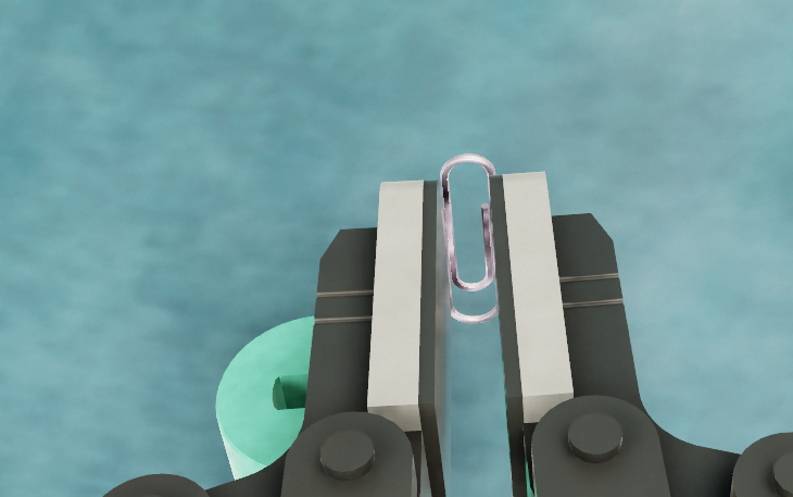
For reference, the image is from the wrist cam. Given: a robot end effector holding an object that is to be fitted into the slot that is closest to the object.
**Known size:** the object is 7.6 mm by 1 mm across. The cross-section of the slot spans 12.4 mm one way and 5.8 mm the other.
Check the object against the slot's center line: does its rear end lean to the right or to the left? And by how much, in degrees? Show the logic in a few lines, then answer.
Leading end at [476, 322]
20 mm back along its center line: [466, 211]
If it were straight, that would be at [469, 211]
The difference has a component of 2.9 px to the left
At about 8.24 px/mm, that's 2.9 / 8.24 = 0.4 mm
Its rear end leans asin(0.4 / 20) = 1° that way, so its leading end points to the right
Final answer: 1 degree left
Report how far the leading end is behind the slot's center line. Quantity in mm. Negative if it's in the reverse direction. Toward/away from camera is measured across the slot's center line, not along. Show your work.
Leading end at [476, 322], slot at [319, 389]
Gap along the axis ≈ 5.4 mm
Pushed straight in, it lands at [477, 349]
Its miss has a component of 19.7 px away from the viewer
Scale that way ≈ 5.69 px/mm
Offset = 19.7 / 5.69 = 3.5 mm
Final answer: 3.5
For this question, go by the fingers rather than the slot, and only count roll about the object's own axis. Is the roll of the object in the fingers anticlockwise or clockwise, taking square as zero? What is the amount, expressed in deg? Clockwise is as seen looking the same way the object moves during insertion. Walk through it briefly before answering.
Across its leading end, its midline runs from [453, 324] to [498, 320]
Square in the fingers, that would run from [453, 323] to [498, 320]
So it's rolled about 1° anticlockwise
Final answer: 1 degree anticlockwise
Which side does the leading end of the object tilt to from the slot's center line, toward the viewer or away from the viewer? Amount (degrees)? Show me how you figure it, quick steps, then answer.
If it were straight, the object would be seen about 42° from end-on
It's seen about 42° from end-on
Its rear end leans 42 - 42 = 0°
Final answer: 0 degrees
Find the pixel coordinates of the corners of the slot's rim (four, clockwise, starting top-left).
[273, 376], [366, 369], [366, 403], [271, 410]
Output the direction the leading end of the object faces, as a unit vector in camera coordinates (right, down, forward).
[0.04, 0.68, 0.73]
